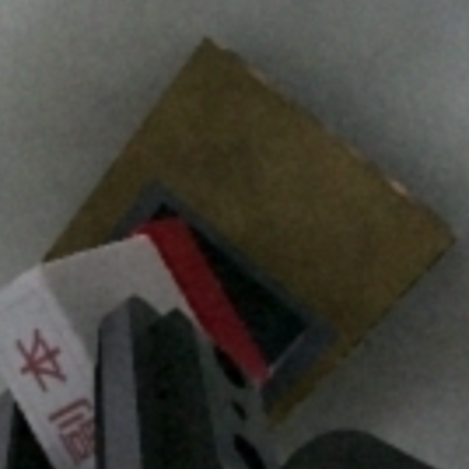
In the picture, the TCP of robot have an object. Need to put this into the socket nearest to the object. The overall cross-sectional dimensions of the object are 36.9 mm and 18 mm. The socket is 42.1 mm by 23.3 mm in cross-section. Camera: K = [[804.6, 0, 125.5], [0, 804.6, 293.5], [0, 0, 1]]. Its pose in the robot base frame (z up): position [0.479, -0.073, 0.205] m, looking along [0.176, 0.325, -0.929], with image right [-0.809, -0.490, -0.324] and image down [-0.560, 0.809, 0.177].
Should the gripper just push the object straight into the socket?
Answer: Not yet. Twist the object 19° counterclockwise, as seen from its tail end. Then guide it straight in.

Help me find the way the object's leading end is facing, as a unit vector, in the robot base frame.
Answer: [-0.03, 0.02, -1.00]

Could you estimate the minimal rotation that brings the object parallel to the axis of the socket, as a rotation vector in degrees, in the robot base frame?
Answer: [-1, -2, 0]

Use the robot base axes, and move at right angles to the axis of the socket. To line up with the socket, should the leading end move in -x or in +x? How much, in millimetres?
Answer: -x, 0.1 mm
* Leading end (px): (189, 315)
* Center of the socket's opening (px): (203, 303)
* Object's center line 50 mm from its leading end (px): (98, 372)
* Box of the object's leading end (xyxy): [110, 215, 272, 412]
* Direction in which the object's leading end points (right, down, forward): [0.34, -0.14, 0.93]
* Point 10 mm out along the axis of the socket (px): (192, 312)
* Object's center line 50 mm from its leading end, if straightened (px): (104, 383)
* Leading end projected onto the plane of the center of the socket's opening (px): (202, 304)
